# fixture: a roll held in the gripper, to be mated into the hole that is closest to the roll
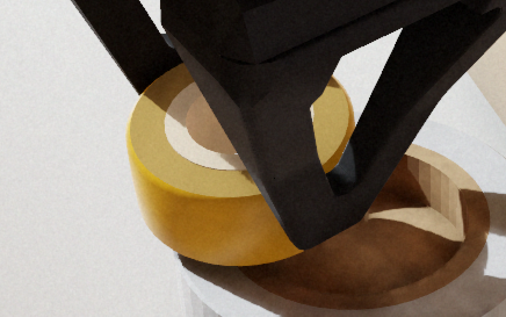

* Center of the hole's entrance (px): (354, 216)
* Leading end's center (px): (247, 187)
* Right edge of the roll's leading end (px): (357, 178)
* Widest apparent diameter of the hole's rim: 228 px
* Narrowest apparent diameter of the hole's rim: 146 px
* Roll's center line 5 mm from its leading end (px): (245, 169)
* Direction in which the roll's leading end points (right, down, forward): [0.07, 0.75, 0.66]
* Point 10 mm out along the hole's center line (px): (352, 175)
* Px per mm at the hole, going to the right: 5.1
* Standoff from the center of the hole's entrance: 5.1 mm

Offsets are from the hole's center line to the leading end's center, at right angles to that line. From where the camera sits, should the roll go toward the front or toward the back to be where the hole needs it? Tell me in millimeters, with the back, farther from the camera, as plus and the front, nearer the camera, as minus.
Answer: -5.1 mm

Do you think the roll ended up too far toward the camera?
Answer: No

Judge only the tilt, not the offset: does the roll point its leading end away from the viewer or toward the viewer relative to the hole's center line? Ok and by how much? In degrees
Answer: Away, 7°

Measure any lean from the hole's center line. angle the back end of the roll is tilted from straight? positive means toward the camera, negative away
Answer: +7°
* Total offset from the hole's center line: 21.0 mm
